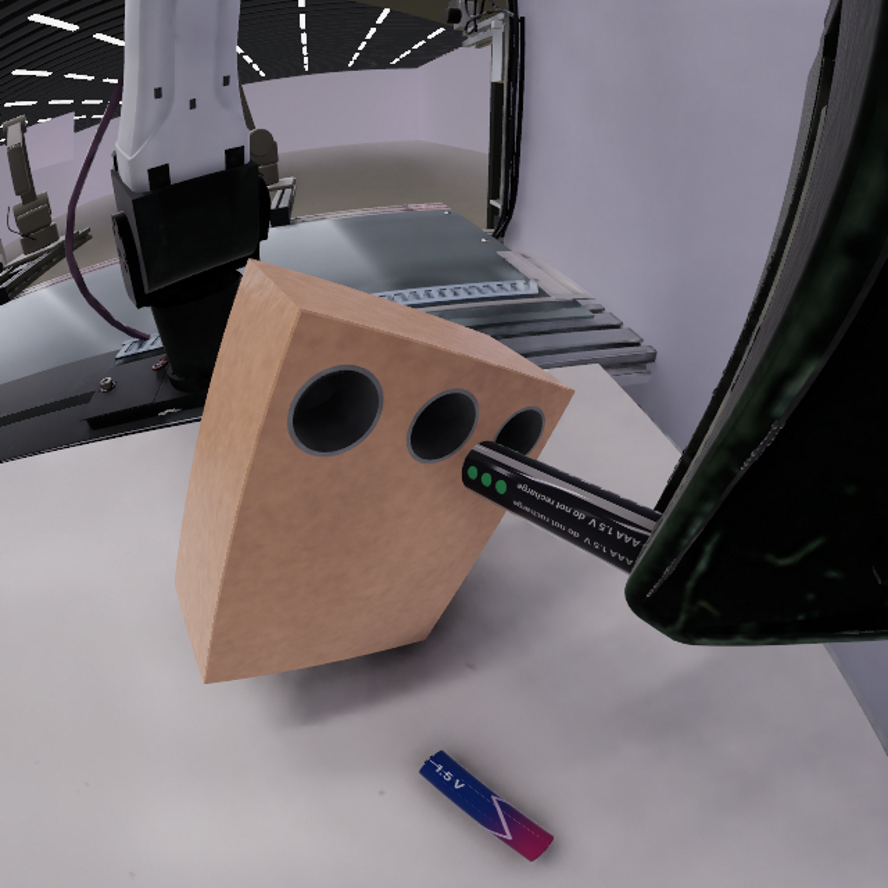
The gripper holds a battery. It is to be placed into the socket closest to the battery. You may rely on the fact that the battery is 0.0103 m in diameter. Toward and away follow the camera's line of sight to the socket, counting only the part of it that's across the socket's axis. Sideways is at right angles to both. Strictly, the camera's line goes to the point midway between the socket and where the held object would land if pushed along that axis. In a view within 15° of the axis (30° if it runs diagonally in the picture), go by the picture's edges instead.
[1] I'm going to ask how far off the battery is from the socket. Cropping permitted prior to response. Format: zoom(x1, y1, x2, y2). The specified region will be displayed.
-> zoom(290, 360, 630, 700)
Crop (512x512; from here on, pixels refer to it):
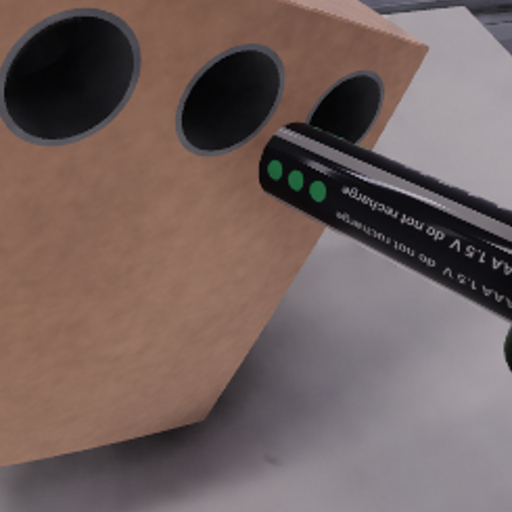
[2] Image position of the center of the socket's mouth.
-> (232, 102)
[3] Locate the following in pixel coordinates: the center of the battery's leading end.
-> (285, 159)
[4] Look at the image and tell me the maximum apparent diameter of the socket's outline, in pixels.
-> 117 px
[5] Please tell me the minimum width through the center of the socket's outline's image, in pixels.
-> 77 px
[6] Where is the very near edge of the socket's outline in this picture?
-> (202, 74)
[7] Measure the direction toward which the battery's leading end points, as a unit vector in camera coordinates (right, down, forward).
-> [-0.64, -0.30, 0.71]
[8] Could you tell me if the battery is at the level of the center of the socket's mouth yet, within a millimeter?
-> No
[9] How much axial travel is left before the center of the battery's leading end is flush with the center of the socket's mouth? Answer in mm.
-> 12.8 mm
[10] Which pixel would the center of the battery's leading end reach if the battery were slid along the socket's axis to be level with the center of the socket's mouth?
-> (229, 106)
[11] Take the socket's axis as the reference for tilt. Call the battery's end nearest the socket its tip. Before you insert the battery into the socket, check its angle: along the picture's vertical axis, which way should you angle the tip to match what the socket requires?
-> Up
